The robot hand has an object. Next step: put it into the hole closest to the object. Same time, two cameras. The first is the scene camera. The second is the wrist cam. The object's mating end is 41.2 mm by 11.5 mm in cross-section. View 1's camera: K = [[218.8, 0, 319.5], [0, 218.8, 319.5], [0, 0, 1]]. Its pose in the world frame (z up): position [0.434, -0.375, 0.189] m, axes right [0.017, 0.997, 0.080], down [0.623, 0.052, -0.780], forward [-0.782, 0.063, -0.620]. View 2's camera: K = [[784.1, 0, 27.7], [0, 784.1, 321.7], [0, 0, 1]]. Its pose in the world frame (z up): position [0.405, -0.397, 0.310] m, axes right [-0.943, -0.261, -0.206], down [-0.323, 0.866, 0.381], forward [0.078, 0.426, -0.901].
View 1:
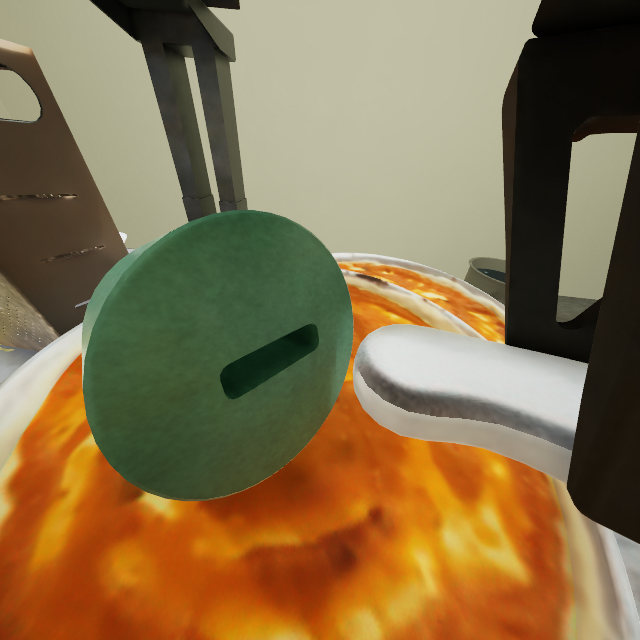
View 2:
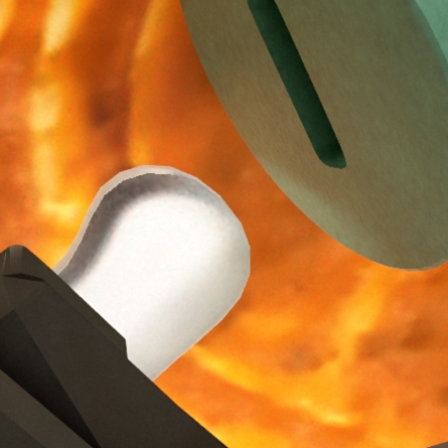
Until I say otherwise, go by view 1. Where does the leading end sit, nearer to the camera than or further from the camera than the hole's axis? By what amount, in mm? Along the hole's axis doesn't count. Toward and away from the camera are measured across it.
Further, 9.0 mm
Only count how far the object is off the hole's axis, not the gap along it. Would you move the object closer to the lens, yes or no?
Yes
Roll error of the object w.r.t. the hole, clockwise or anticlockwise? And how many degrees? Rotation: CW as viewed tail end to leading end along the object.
Anticlockwise, 1°
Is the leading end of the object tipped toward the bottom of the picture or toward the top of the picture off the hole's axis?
Up
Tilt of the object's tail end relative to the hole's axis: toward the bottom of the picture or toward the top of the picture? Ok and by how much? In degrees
Down, 2°
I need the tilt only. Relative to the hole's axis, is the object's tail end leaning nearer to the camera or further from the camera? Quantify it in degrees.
Further, 16°
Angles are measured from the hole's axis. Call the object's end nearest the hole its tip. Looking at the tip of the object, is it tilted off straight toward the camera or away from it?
Toward
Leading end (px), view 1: x=360, y=350
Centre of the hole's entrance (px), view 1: x=278, y=355
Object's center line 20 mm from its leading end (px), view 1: x=427, y=372
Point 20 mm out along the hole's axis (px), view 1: x=319, y=371
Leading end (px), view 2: x=226, y=204
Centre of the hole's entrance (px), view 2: x=297, y=83
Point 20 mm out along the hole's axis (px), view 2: x=218, y=134
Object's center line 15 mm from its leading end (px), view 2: x=171, y=248
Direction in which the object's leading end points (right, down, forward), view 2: [0.74, -0.62, -0.26]
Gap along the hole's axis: 25.9 mm
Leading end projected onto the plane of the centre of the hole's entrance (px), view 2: x=328, y=138
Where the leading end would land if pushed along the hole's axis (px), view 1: x=304, y=335
